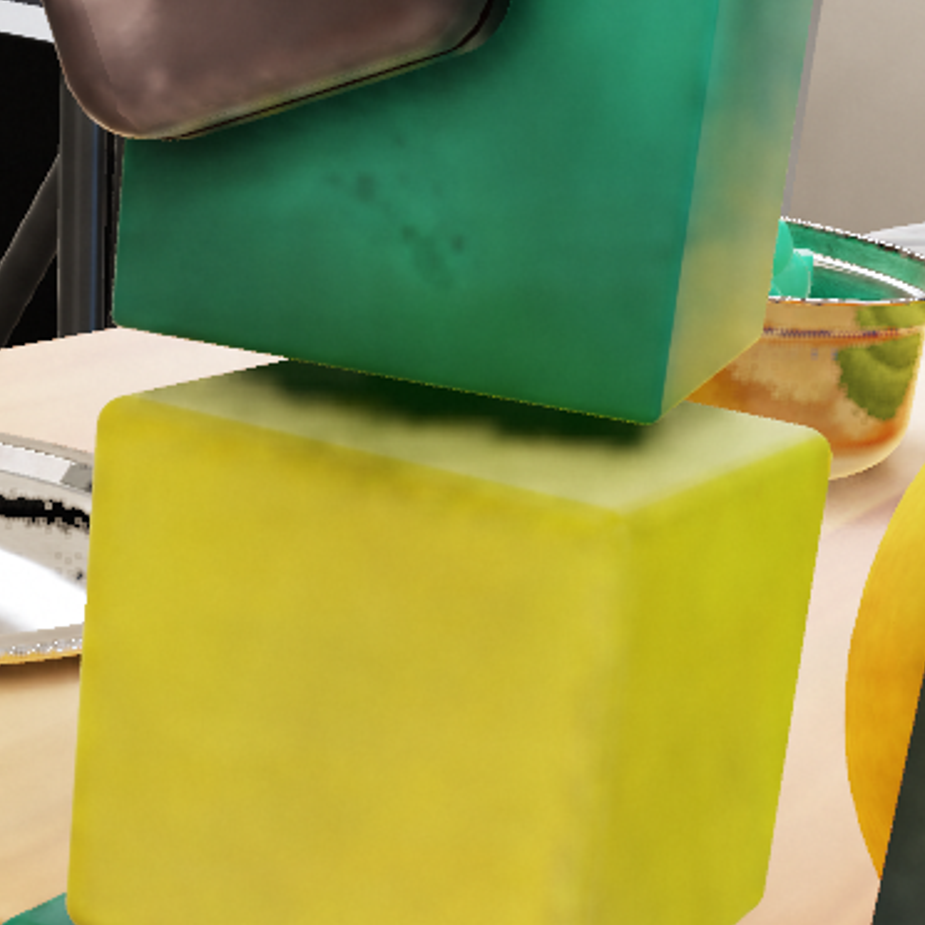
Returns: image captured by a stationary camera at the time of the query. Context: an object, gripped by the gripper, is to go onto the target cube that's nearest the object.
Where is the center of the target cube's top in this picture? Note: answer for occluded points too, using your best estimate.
(489, 409)
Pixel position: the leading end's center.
(460, 335)
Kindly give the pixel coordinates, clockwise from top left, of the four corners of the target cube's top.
(88, 385), (384, 324), (845, 430), (627, 520)
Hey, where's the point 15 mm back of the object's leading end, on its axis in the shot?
(492, 63)
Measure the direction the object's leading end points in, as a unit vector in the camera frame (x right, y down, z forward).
[-0.14, 0.95, 0.30]
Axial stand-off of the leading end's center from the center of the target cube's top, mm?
1.7 mm
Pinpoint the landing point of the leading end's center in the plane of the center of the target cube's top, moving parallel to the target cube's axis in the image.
(457, 366)
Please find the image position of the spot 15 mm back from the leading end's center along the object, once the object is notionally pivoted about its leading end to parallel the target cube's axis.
(493, 63)
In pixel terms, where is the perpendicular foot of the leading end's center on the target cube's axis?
(493, 376)
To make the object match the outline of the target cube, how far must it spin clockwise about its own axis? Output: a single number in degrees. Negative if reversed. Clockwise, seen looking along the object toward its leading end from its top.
11
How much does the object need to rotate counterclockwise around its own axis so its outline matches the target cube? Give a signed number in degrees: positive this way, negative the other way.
-11
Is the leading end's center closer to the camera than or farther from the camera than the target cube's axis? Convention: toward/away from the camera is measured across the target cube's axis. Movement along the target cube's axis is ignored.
farther
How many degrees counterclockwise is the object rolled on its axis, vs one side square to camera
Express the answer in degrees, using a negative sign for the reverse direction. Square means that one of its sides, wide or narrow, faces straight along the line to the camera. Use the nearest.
-16
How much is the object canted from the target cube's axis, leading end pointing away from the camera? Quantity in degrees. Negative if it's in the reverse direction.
0
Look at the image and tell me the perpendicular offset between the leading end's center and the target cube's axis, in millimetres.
10.3 mm
